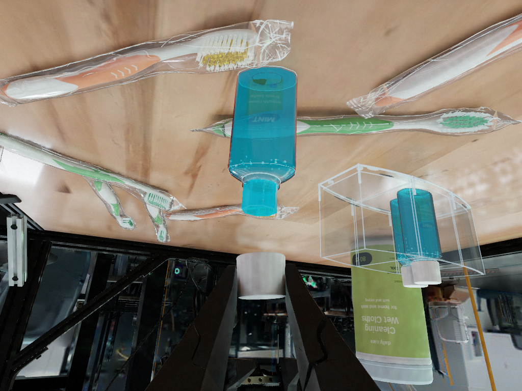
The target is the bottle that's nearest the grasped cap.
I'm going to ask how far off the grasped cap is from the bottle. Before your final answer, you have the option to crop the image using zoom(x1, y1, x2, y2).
zoom(190, 190, 330, 330)
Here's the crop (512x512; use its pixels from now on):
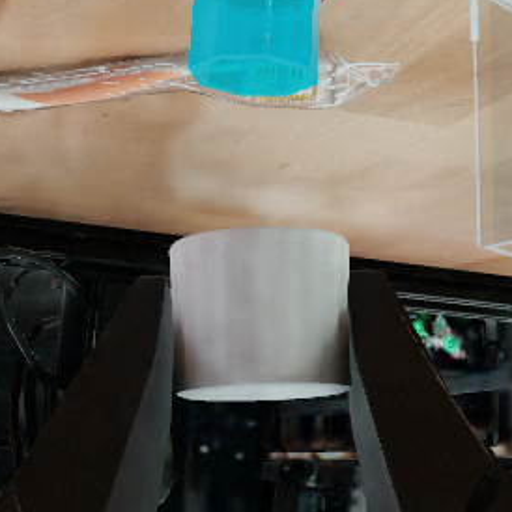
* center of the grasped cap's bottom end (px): x=258, y=245
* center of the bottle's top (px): x=252, y=76
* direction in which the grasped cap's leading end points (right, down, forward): [-0.04, -0.92, 0.39]
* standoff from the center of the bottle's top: 2.30 cm
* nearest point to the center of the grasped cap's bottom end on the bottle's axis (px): x=242, y=244
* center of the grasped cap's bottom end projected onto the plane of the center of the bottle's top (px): x=268, y=78
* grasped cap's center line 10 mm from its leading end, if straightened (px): x=254, y=324
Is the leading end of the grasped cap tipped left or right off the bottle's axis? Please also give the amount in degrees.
5° left
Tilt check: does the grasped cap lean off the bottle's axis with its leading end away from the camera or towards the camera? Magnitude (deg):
1° away
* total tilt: 5°
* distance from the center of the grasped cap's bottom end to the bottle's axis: 0.21 cm
